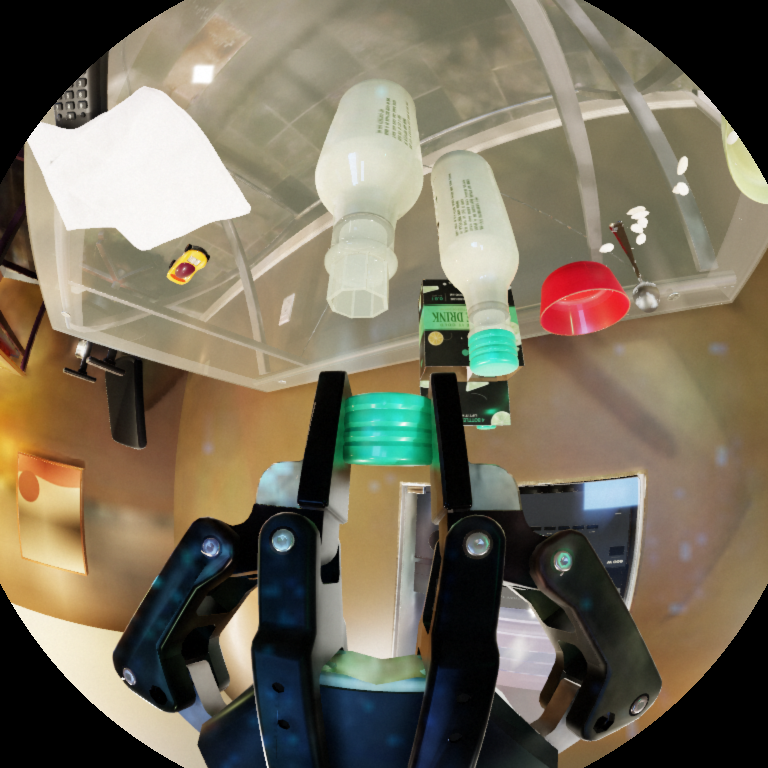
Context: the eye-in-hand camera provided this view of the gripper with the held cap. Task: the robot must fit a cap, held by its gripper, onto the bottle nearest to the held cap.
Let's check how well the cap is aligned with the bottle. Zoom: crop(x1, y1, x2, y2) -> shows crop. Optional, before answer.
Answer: crop(240, 200, 550, 510)
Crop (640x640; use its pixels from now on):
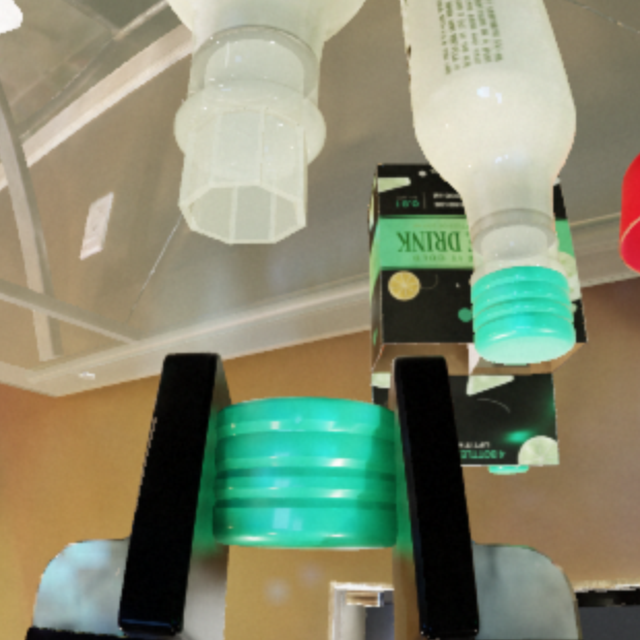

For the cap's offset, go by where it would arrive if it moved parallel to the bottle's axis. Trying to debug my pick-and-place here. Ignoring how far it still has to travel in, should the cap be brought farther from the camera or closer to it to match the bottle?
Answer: Farther

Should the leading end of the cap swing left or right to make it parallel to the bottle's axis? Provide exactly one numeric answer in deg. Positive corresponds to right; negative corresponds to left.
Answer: 0

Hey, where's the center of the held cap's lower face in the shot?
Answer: (308, 417)

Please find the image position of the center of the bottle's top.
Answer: (243, 214)

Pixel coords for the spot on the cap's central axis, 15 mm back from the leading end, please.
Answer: (306, 527)

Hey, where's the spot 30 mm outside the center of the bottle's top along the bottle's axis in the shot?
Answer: (231, 403)

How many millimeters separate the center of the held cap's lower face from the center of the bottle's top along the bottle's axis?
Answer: 31.7 mm

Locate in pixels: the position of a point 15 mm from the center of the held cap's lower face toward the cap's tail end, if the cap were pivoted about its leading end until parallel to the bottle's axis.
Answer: (305, 527)

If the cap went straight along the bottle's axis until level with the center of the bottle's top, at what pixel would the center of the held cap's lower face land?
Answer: (312, 213)

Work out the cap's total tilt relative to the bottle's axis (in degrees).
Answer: 0°
